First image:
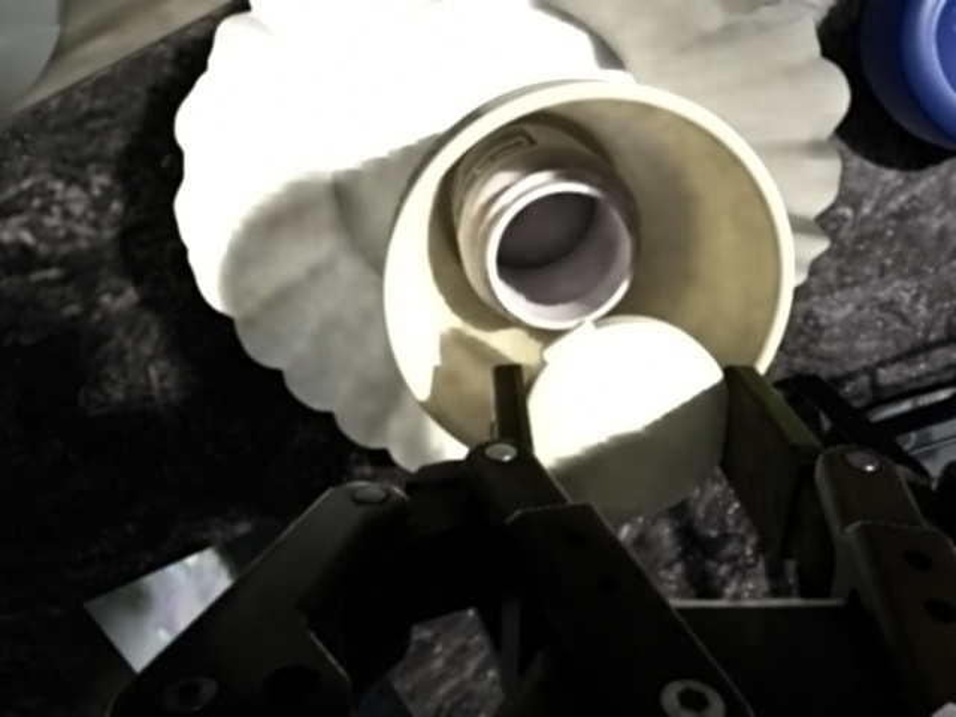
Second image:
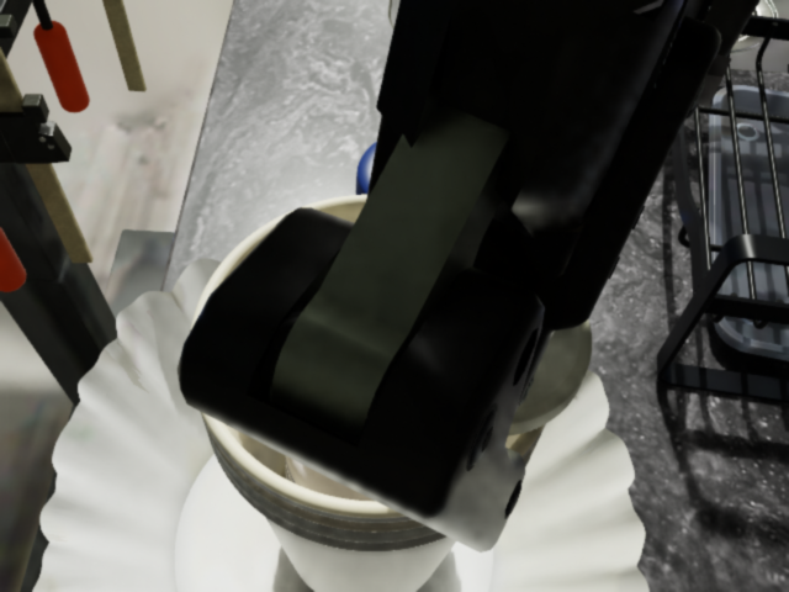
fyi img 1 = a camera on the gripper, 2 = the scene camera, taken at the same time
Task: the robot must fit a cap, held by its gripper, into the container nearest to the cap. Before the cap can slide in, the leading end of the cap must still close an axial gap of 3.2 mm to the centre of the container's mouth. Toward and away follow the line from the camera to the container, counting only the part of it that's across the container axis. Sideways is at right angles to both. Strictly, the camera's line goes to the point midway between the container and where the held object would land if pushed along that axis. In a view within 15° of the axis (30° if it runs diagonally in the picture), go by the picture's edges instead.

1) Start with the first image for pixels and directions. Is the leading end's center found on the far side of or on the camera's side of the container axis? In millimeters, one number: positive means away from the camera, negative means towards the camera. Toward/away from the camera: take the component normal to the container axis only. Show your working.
The first image: leading end at (620,412), container at (591,299)
The second image: leading end at (488,347), container at (377,333)
Let g be the gap along the axis, d the offset away from the first image's camera, and s the offset to the right in the first image
s ≈ -6.1 mm
In the first image it looks 23.9 mm out along the axis: 0.34 g + 0.94 d + 0.05 s = 23.9
In the second image it looks -2.2 mm out along the axis: 0.52 g + 0.05 d + 0.85 s = -2.2
Solving: g = 3.4 mm, d = 24.5 mm
So: 24.5
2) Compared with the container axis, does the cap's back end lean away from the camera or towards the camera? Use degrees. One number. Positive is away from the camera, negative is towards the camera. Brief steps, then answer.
Leading end at (620,412)
10 mm back along its center line: (629,431)
If it were straight, that would be at (630,433)
The difference has a component of 2.4 px towards the camera
At about 4.37 px/mm, that's 2.4 / 4.37 = 0.5 mm
Its back end leans asin(0.5 / 10) = 3° that way, so its leading end points away from the camera
So: -3
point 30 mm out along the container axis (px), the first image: (622,350)
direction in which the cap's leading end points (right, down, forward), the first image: [-0.02, -0.32, 0.95]
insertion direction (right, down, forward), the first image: [-0.05, -0.36, 0.93]
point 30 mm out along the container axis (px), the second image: (380,255)
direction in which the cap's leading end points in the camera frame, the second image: [0.02, 0.55, 0.83]
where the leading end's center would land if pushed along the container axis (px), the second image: (486,355)
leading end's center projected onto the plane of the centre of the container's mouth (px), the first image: (617,406)
